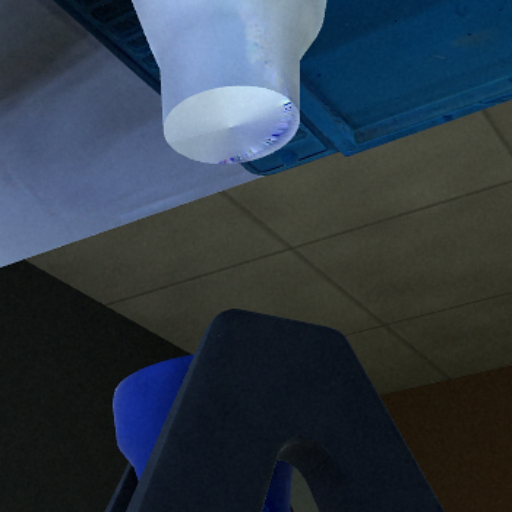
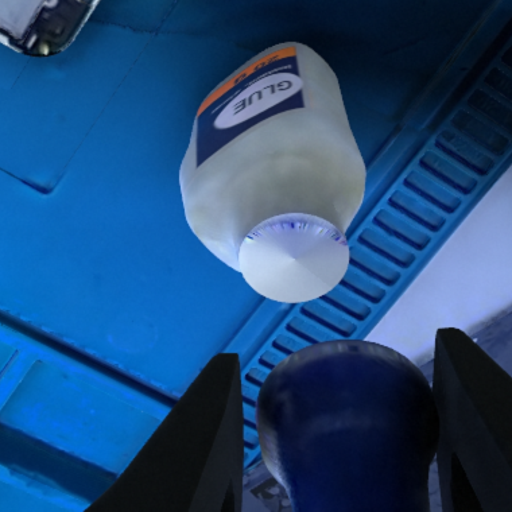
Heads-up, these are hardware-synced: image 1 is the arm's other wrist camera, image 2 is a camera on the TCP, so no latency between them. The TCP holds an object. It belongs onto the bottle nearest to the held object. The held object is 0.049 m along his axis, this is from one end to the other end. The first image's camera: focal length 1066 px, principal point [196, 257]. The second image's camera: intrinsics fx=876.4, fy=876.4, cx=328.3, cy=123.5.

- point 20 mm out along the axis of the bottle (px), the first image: [239, 271]
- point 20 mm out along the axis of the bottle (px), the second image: [300, 334]
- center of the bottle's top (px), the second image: [293, 259]
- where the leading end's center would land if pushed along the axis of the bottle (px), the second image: [324, 271]
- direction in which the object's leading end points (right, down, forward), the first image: [-0.09, -0.90, 0.44]

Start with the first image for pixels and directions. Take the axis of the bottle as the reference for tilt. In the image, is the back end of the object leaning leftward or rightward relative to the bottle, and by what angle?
Rightward, 3°

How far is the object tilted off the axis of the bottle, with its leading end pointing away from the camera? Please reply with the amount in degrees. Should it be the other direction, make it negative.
-1
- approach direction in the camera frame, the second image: [-0.08, -0.38, 0.92]

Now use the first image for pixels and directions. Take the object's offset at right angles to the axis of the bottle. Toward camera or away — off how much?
3 mm away from the camera.

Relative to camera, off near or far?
Far
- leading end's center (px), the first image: [209, 386]
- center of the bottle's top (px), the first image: [230, 127]
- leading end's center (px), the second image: [344, 407]
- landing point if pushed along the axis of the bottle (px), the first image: [197, 144]

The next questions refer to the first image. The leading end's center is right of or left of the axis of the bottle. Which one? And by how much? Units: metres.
0.004 m left
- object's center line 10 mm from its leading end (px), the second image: [352, 461]
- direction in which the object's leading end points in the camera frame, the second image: [-0.08, -0.33, 0.94]

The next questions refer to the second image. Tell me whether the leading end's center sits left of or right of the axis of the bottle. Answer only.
right

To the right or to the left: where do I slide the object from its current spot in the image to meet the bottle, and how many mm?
To the left, 5 mm

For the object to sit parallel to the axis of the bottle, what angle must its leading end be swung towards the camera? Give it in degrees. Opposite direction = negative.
3
